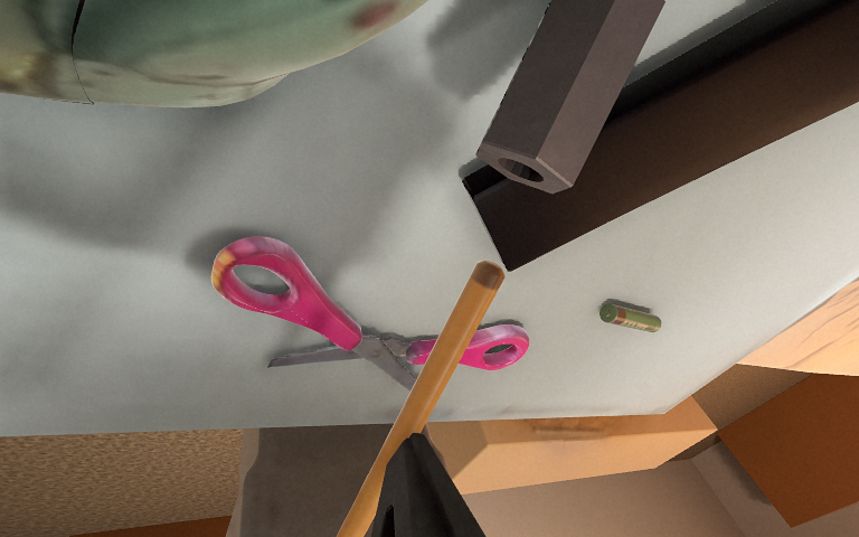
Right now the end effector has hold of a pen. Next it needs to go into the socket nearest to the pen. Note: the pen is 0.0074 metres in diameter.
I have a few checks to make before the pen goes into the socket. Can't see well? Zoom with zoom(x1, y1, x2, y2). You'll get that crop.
zoom(370, 110, 690, 430)
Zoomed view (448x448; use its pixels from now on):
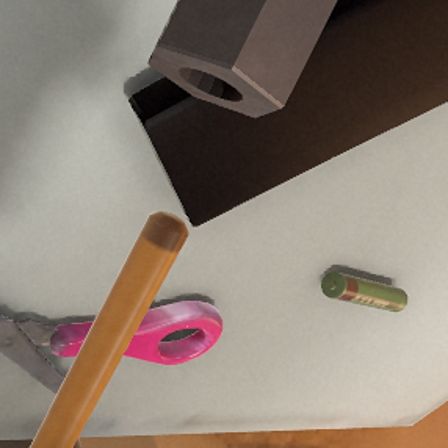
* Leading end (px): (172, 217)
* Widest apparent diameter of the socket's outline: 70 px
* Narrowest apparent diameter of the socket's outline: 19 px
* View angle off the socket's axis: 75°

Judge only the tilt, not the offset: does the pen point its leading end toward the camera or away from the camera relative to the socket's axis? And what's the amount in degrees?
Toward, 15°
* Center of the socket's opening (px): (210, 85)
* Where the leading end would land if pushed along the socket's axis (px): (232, 98)

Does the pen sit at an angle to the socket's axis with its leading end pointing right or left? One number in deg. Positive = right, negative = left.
1

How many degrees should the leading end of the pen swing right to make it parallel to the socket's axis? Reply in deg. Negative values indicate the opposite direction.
-1
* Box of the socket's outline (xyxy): [178, 67, 242, 101]

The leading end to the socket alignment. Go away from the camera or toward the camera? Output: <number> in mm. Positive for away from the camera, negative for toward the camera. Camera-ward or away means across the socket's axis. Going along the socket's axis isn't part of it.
-2.0

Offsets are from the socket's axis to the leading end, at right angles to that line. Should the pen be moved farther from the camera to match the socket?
No

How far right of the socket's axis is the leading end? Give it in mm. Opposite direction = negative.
4.1

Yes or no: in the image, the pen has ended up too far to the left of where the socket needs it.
No
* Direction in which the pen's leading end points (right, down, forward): [0.40, -0.86, -0.31]
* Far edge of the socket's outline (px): (207, 93)
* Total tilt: 15°
